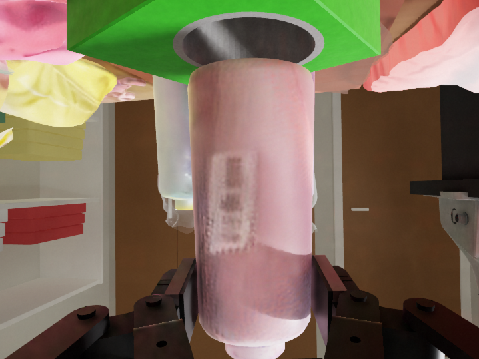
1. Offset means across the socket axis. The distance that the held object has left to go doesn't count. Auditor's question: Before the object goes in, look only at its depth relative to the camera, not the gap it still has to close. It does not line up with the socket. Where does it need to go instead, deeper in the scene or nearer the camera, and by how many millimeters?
Nearer the camera, 3.0 mm
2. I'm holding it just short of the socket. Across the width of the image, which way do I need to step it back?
To the left.
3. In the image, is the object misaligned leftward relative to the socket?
No
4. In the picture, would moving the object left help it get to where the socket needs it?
Yes
